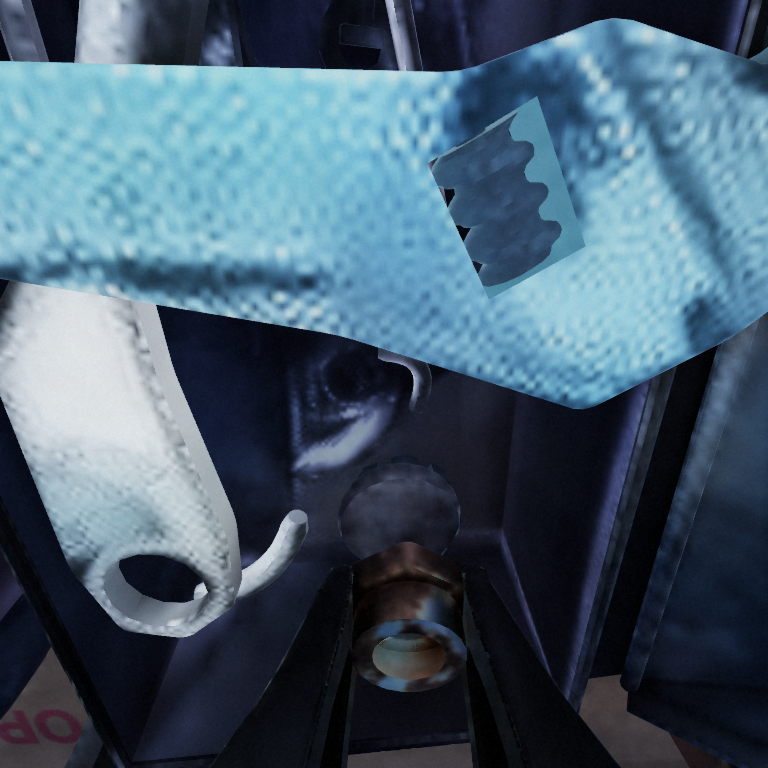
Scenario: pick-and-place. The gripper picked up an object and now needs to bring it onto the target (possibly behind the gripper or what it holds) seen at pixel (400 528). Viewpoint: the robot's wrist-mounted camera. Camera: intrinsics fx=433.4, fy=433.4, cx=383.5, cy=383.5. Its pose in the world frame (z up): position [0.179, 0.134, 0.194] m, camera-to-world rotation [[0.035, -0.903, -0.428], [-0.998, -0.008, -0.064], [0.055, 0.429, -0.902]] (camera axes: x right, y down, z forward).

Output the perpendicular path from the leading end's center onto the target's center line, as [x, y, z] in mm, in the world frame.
[2.0, 0.2, 0.0]
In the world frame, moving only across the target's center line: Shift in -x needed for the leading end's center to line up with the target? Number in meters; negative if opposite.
-0.0020
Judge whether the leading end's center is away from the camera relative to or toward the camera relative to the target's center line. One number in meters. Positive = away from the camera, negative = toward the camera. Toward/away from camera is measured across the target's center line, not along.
+0.0020
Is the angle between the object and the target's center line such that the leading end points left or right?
Right
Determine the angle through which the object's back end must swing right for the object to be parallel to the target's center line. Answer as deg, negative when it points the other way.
+4
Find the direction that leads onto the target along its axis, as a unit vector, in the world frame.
[0.00, 0.00, -1.00]
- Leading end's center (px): (406, 585)
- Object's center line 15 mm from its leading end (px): (408, 652)
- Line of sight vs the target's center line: 44°
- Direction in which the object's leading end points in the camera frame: [0.02, -0.43, 0.90]
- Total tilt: 4°
